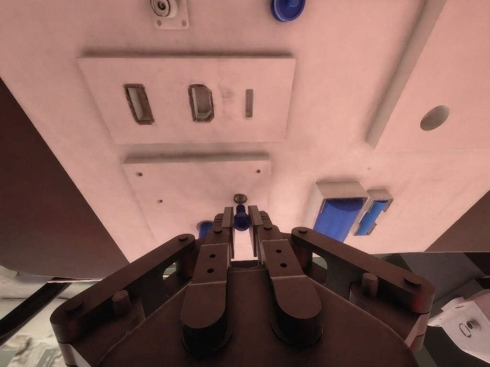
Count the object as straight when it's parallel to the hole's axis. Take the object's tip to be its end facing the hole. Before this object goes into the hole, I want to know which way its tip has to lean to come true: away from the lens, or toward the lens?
Toward the lens
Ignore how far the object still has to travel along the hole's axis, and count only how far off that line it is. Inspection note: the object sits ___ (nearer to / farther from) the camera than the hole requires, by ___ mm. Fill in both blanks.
Farther from, 9 mm
